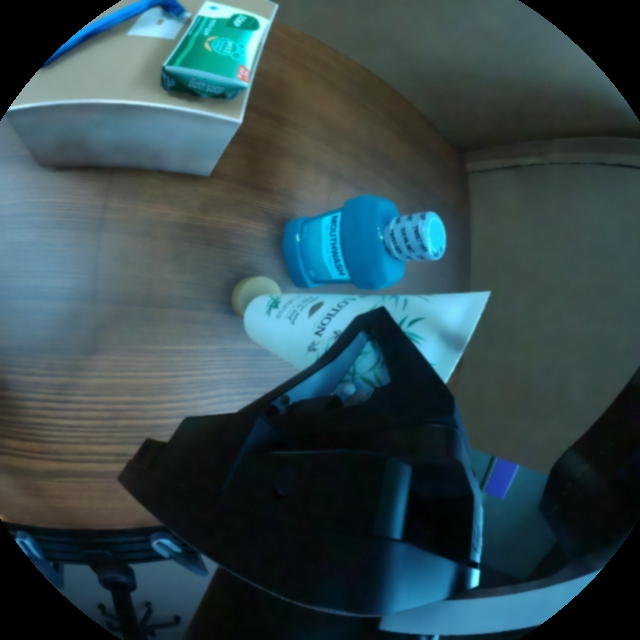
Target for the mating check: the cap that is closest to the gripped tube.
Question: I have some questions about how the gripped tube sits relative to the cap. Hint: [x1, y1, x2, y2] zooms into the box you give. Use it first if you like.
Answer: [170, 190, 430, 450]
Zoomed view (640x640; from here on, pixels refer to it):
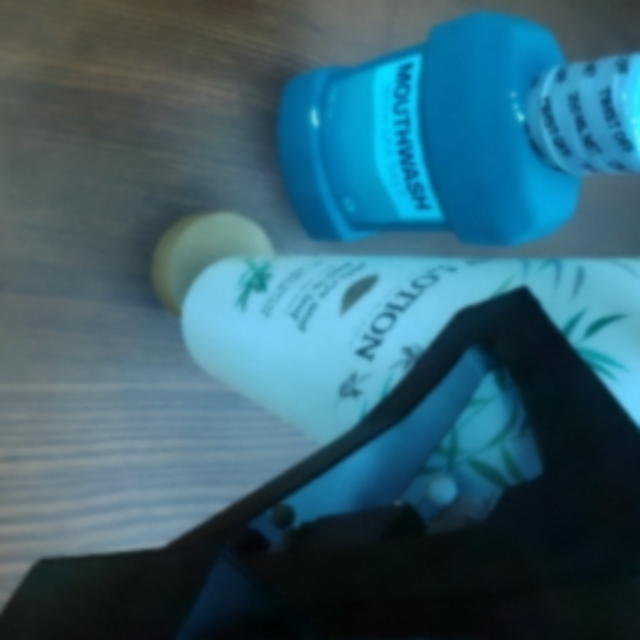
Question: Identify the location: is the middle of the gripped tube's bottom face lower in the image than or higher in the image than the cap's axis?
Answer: Lower
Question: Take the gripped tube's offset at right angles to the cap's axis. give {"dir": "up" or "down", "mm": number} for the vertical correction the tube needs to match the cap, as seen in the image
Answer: {"dir": "up", "mm": 17}
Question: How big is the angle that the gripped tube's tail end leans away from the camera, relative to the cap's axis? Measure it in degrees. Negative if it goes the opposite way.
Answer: -4
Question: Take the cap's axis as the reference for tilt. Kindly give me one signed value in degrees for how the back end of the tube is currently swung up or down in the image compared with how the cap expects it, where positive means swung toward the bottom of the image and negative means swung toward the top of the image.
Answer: -2°
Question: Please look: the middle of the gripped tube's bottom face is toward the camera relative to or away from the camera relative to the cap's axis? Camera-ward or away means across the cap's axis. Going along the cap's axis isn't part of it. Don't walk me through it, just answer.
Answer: Away
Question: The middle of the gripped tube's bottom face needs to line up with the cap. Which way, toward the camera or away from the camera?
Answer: Toward
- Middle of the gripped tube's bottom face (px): (240, 319)
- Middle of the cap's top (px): (225, 272)
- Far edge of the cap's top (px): (276, 283)
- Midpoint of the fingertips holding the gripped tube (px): (526, 364)
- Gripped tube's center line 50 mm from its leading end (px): (298, 330)
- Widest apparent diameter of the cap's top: 121 px
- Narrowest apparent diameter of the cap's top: 109 px
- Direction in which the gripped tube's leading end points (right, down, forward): [-0.54, -0.08, 0.84]
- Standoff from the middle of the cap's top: 0.007 m
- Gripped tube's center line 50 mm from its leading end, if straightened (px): (306, 336)
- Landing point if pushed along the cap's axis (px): (232, 317)
